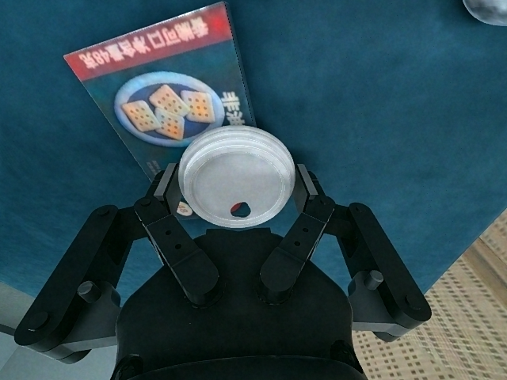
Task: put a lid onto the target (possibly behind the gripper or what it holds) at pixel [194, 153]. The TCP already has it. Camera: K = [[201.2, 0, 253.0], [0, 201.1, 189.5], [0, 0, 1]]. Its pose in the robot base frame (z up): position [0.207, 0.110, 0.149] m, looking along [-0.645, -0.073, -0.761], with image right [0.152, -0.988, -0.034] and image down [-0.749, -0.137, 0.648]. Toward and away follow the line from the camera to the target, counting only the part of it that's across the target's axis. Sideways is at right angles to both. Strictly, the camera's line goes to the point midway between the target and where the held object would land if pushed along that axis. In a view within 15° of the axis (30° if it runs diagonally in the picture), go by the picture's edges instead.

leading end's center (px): [238, 180]
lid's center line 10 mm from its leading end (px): [238, 189]
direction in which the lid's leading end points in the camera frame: [-0.07, -0.63, 0.77]
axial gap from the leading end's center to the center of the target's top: 13.9 mm
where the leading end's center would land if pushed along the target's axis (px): [239, 169]
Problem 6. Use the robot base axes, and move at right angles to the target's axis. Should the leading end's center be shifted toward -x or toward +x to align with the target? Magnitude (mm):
8.6 mm +x
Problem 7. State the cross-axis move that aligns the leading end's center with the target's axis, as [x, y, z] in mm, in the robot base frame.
[8.6, 34.7, 0.0]
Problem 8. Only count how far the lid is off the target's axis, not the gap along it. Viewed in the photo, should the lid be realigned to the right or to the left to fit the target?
Left
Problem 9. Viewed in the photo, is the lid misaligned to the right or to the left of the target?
Right
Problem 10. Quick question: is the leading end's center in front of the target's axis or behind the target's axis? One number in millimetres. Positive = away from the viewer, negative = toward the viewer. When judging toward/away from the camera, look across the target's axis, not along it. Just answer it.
1.2
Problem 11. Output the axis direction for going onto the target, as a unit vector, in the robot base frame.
[0.00, 0.00, -1.00]
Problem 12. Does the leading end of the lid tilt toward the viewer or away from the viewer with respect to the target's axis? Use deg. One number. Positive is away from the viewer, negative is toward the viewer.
3
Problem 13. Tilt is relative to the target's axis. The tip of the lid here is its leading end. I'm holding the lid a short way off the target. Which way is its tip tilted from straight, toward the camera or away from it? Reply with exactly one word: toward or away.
away
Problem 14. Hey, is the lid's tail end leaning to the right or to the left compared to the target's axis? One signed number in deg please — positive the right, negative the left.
5
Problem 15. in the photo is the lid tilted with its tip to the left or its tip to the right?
left
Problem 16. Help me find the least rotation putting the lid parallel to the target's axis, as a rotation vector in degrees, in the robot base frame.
[-6, -2, 0]
